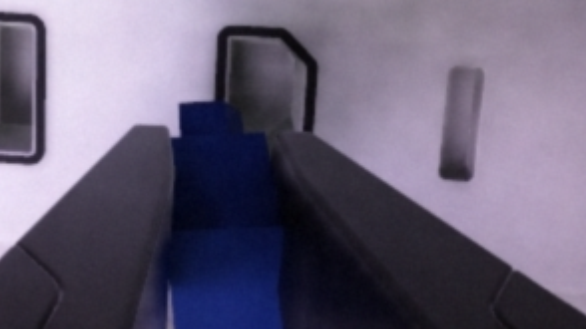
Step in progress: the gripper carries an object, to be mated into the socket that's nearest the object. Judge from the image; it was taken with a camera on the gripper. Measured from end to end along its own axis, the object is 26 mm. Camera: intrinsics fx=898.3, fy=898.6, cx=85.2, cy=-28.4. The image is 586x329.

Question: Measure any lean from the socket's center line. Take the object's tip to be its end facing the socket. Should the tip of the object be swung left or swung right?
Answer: It should be swung right.
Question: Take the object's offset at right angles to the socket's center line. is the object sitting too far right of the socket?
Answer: no
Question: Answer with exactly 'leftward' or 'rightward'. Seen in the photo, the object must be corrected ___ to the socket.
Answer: rightward
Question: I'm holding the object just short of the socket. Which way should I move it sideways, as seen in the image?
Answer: Right.
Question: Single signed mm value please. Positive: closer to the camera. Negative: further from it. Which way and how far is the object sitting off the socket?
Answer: -3.0
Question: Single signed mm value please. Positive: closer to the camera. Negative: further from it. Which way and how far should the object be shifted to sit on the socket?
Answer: 3.0
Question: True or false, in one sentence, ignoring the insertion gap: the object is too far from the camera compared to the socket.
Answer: True, it is too far from the camera.
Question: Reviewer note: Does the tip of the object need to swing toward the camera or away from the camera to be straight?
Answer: The tip needs to swing 15° away from the camera.
